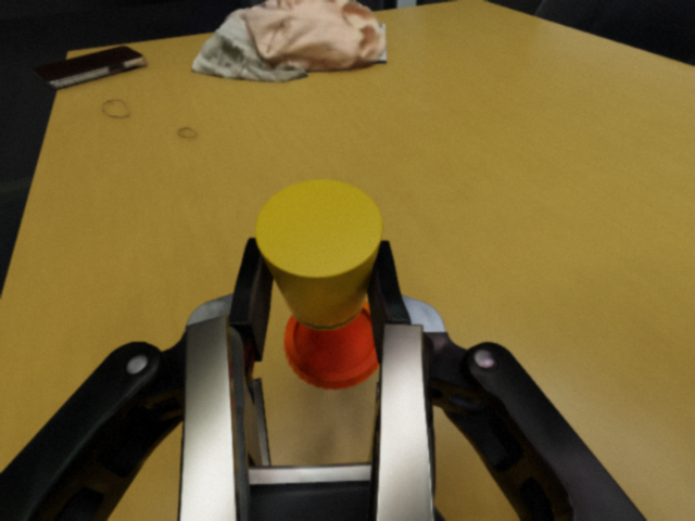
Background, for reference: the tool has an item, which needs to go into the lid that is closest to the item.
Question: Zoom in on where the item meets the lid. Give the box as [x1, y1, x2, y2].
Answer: [180, 120, 480, 420]
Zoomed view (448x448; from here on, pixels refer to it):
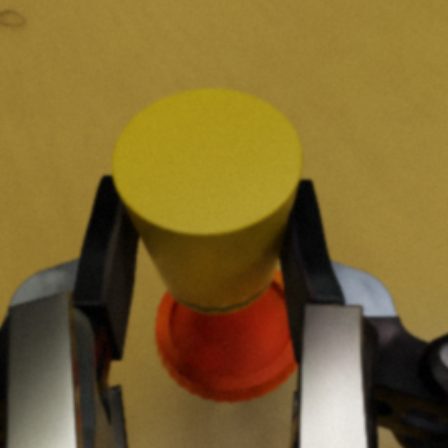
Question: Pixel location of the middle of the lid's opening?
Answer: [231, 316]
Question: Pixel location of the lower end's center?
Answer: [218, 261]
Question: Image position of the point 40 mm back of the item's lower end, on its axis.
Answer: [210, 178]
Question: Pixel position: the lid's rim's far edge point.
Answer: [226, 266]
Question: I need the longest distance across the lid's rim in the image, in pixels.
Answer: 122 px
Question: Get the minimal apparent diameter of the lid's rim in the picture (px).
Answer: 107 px
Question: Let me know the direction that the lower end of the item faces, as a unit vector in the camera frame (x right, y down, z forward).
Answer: [0.00, 0.57, 0.82]
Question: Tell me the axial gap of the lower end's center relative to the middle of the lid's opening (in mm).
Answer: 20.3 mm
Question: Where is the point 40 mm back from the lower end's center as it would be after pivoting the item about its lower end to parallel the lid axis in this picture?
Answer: [209, 162]
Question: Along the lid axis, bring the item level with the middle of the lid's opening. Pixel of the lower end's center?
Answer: [221, 298]
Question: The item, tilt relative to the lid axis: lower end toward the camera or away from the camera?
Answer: Away
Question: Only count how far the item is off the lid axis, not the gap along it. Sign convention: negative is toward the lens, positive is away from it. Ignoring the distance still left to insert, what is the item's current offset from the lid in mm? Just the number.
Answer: 7.1
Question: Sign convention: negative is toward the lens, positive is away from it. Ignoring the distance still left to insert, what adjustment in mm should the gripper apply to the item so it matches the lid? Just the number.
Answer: -7.1
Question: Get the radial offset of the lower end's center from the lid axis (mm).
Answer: 7.6 mm
